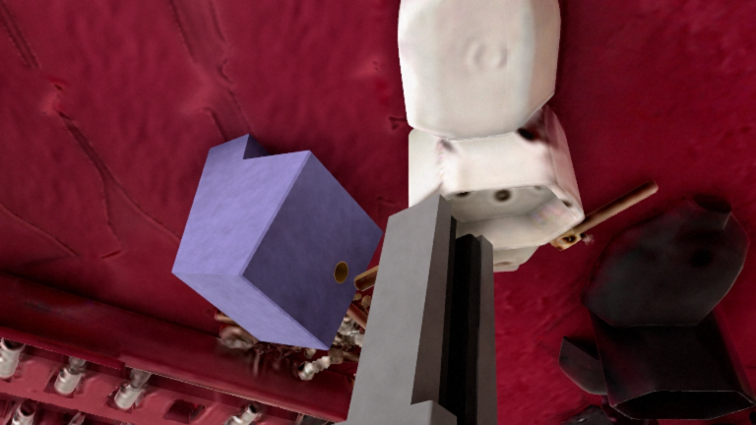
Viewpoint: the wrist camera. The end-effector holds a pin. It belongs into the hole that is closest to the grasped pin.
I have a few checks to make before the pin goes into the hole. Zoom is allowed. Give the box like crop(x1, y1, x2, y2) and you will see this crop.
crop(290, 240, 390, 340)
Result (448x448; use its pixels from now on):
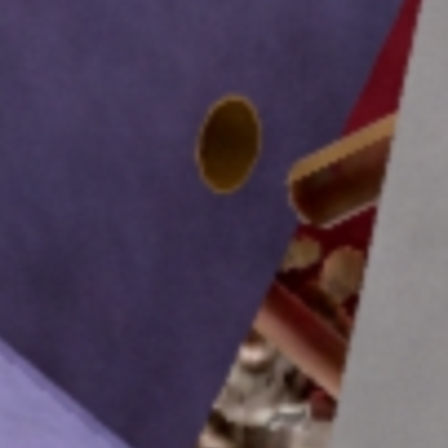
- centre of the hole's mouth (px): [229, 144]
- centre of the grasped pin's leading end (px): [298, 200]
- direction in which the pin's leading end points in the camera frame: [-0.82, 0.42, 0.38]
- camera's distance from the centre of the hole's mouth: 15.4 cm
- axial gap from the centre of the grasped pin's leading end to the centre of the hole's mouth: 6.9 mm
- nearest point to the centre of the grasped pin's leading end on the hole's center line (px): [329, 147]
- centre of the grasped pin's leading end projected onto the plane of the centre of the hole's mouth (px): [198, 195]
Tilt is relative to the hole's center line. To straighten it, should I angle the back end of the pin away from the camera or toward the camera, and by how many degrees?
Toward the camera, 13.0 degrees
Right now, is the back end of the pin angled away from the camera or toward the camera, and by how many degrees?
Away from the camera, 13.0 degrees
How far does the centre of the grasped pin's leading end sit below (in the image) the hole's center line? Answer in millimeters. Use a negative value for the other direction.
2.7
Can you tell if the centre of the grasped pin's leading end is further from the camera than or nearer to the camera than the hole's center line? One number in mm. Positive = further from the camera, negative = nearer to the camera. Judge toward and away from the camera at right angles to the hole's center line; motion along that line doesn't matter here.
-2.0
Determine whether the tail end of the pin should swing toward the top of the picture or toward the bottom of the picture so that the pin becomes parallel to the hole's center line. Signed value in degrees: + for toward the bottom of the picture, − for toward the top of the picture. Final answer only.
24.6
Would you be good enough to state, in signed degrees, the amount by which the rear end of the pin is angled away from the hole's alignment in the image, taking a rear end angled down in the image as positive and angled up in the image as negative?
-24.6°
